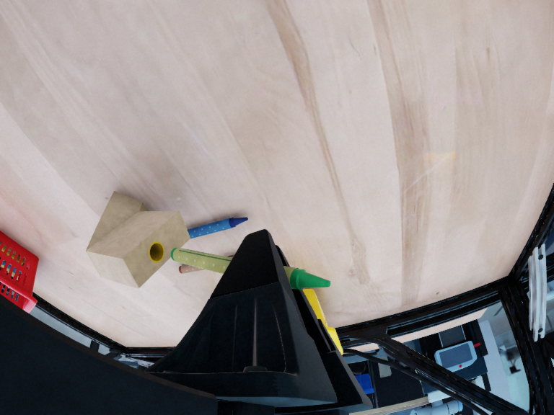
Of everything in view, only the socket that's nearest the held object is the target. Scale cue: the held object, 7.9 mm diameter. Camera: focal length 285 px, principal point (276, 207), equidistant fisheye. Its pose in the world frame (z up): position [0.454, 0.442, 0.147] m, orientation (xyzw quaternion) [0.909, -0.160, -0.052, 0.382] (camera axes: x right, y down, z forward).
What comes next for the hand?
Tilt the held object's tail end 4 degrees up in the image and 11 degrees away from the camera, pivoting on its leading end. Then guide it straight in.

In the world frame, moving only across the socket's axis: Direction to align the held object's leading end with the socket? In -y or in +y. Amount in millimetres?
-y, 0.1 mm

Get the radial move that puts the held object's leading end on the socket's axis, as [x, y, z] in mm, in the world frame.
[0.0, -0.1, 0.1]

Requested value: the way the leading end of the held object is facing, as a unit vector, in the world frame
[-0.88, -0.14, -0.45]
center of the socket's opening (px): (156, 252)
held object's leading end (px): (176, 254)
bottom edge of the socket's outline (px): (155, 261)
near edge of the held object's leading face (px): (170, 253)
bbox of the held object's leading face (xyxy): [170, 247, 181, 261]
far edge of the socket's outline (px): (163, 252)
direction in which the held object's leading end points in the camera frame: [-0.80, 0.00, 0.60]
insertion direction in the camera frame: [-0.91, 0.02, 0.42]
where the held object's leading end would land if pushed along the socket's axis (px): (156, 251)
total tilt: 12 degrees
